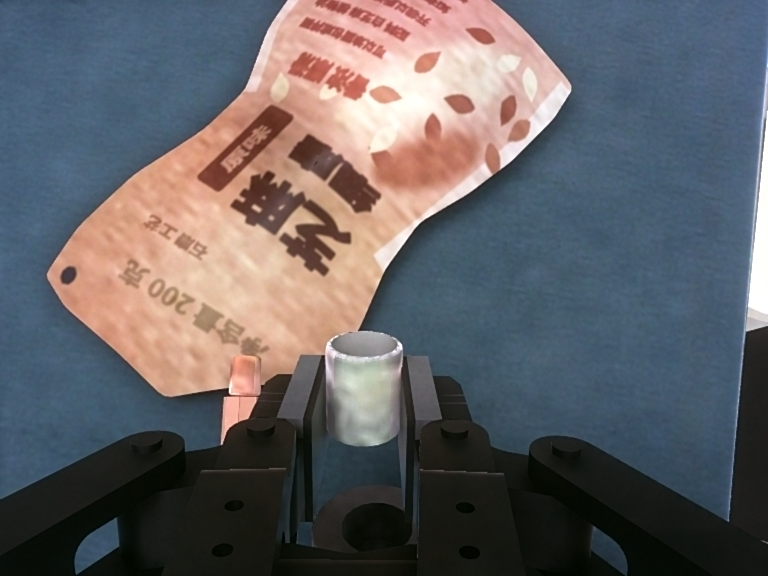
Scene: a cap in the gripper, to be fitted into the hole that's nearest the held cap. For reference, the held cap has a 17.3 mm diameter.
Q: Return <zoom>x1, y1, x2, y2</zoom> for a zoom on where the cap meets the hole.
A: <zoom>100, 216, 460, 576</zoom>
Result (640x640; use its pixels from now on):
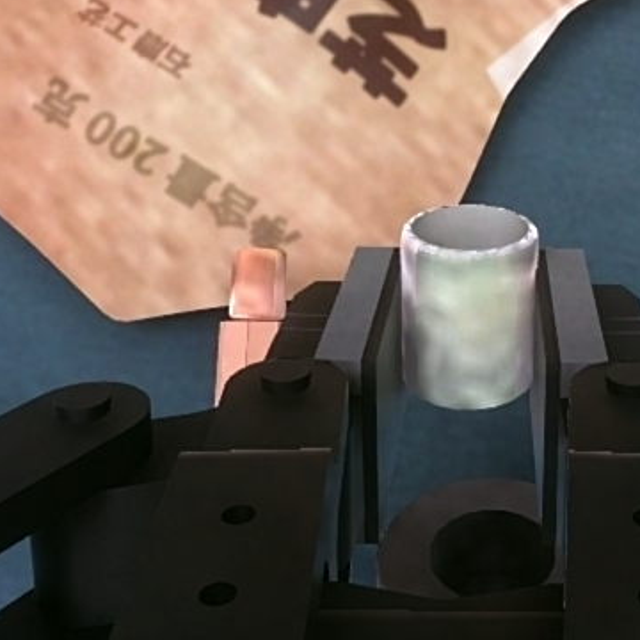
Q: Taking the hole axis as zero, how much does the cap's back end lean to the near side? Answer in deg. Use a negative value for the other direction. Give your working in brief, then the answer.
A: Leading end at (468, 378)
20 mm back along its center line: (469, 238)
If it were straight, that would be at (468, 244)
The difference has a component of 7.3 px to the far side
At about 3.78 px/mm, that's 7.3 / 3.78 = 1.9 mm
Its back end leans asin(1.9 / 20) = 5° that way, so its leading end points to the near side
Answer: -5
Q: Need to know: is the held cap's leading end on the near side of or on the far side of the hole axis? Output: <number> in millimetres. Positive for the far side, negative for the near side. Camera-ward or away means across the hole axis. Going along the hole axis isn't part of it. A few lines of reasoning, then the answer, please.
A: Leading end at (468, 378), hole at (492, 553)
Gap along the axis ≈ 31.8 mm
Pushed straight in, it lands at (467, 564)
Its miss has a component of 11.4 px to the near side
Scale that way ≈ 5.06 px/mm
Offset = 11.4 / 5.06 = 2.3 mm
Answer: -2.3
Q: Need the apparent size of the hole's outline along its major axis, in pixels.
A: 126
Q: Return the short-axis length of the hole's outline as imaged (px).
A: 91
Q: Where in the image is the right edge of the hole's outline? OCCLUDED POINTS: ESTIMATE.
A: (556, 553)
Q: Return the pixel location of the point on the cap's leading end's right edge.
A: (534, 379)
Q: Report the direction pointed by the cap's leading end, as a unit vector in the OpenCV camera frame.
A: [-0.02, 0.95, 0.30]
